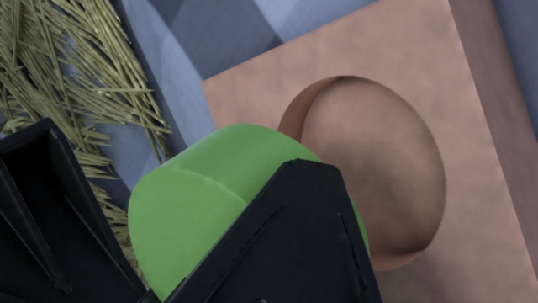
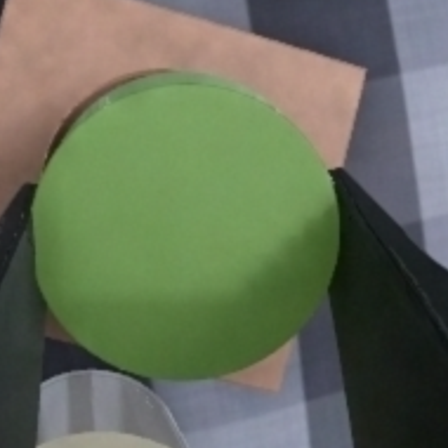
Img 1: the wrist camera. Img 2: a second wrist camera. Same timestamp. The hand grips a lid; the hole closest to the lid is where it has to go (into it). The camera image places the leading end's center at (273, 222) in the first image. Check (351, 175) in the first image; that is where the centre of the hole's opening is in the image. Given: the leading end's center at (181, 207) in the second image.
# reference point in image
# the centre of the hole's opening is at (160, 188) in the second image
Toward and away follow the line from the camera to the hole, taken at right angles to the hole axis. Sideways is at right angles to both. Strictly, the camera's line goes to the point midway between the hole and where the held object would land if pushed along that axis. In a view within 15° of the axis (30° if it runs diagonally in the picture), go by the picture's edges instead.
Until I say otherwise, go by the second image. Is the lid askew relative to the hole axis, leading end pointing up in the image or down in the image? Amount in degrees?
11° up

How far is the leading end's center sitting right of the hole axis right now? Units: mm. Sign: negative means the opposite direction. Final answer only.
-0.2

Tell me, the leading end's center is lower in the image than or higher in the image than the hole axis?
Lower

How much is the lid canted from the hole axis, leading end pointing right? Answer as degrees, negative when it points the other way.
+6

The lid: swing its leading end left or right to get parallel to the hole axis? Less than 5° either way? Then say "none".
Left

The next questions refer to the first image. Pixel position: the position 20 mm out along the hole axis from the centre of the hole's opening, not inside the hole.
(306, 196)

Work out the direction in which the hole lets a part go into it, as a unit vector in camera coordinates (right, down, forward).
[0.64, -0.23, 0.73]

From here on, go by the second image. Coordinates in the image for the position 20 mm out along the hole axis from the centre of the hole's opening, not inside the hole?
(172, 192)

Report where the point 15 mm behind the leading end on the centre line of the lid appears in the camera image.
(184, 229)

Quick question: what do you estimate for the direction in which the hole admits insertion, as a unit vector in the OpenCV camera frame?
[-0.05, 0.10, 0.99]

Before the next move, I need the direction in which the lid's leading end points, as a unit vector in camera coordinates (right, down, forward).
[0.06, -0.10, 0.99]

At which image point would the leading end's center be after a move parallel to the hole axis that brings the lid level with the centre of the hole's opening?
(160, 198)

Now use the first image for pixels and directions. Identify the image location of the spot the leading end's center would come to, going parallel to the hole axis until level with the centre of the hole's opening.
(355, 183)

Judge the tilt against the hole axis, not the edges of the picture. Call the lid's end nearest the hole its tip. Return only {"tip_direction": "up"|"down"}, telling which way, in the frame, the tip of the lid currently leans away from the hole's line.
{"tip_direction": "up"}

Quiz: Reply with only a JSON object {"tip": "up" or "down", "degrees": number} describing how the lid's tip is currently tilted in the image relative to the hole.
{"tip": "up", "degrees": 12}
